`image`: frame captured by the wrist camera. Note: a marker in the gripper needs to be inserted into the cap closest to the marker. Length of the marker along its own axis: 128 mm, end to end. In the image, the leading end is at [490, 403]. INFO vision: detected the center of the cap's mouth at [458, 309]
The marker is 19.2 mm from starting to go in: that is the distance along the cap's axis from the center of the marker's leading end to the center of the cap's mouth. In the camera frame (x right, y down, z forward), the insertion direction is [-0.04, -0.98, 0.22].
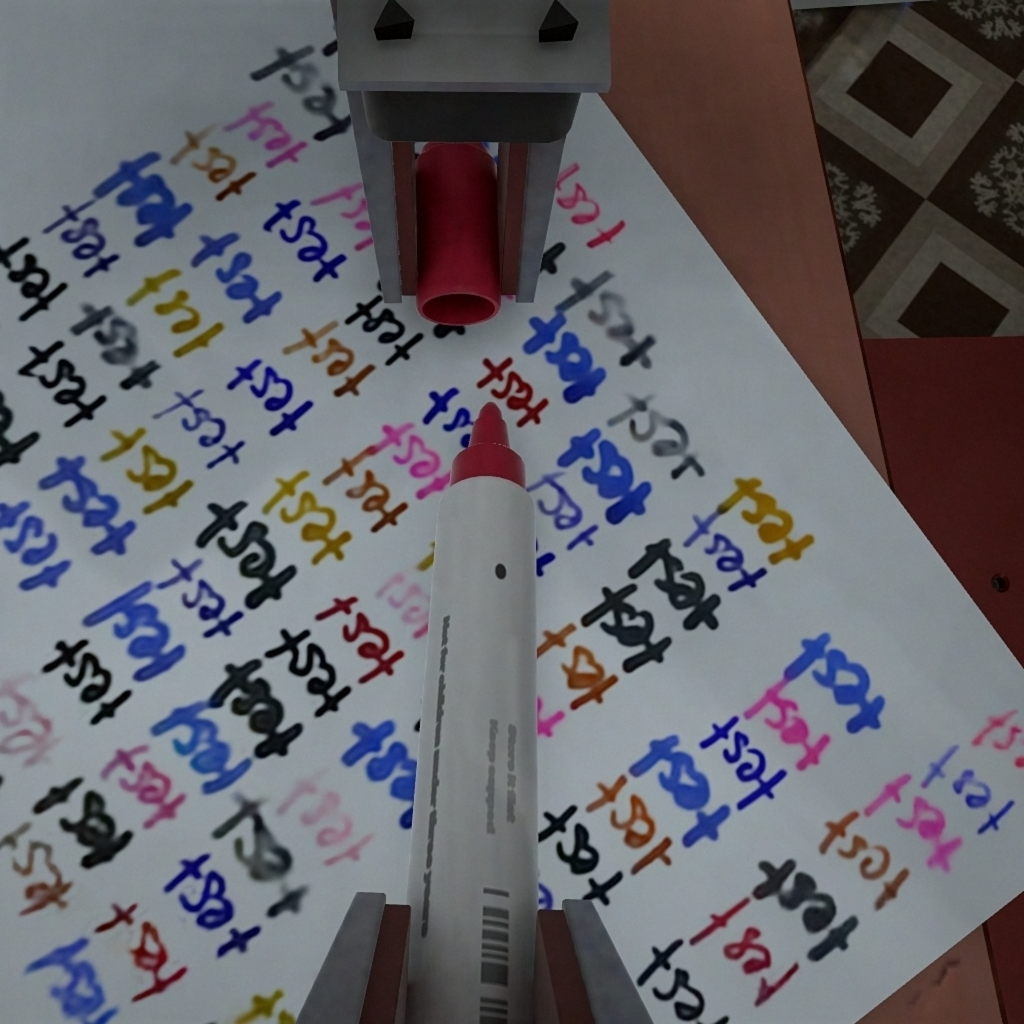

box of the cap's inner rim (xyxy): [422, 293, 495, 323]
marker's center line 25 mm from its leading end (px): [487, 500]
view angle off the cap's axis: 66.0 degrees
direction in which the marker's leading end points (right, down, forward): [0.01, -0.74, 0.67]
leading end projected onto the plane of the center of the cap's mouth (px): [487, 308]
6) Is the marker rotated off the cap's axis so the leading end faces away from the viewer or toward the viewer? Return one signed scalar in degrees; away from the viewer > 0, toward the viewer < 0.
29.8
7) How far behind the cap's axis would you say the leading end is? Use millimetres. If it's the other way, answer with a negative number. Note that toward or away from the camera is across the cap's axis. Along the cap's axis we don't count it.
-0.4
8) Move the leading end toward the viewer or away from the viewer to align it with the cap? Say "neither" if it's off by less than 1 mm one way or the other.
neither
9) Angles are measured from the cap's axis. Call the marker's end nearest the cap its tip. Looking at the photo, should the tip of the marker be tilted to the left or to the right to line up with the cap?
To the left.
